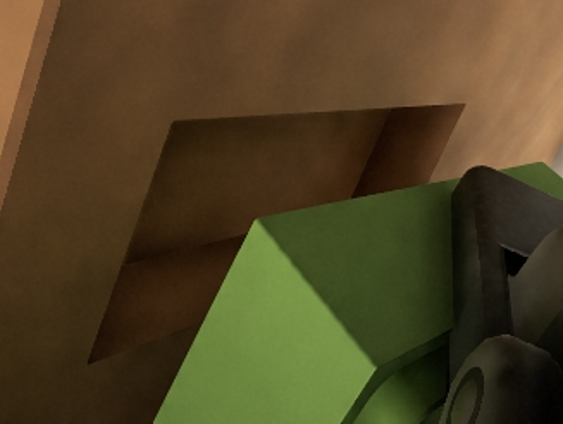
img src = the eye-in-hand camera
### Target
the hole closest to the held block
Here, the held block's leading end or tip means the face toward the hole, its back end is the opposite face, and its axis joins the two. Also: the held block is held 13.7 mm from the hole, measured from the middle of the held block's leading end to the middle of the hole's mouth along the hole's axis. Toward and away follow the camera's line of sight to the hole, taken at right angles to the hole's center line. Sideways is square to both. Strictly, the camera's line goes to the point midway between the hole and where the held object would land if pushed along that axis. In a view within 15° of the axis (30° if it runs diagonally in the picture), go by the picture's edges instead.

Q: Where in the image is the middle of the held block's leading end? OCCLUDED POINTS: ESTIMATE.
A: (387, 265)
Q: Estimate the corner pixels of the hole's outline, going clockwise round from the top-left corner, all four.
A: (172, 120), (466, 103), (396, 247), (86, 365)
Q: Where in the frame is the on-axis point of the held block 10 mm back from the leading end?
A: (433, 316)
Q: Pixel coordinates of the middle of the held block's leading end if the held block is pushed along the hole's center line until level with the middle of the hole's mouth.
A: (323, 211)
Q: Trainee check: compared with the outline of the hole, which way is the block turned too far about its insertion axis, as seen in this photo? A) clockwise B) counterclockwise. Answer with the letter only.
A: B
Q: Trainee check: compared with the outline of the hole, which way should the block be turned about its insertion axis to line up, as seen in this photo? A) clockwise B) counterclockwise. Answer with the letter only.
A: A
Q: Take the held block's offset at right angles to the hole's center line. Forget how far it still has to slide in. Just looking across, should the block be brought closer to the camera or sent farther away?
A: closer
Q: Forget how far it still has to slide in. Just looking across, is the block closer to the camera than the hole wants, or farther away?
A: farther away
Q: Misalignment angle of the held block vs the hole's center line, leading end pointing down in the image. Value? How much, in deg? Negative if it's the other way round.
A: -7.5
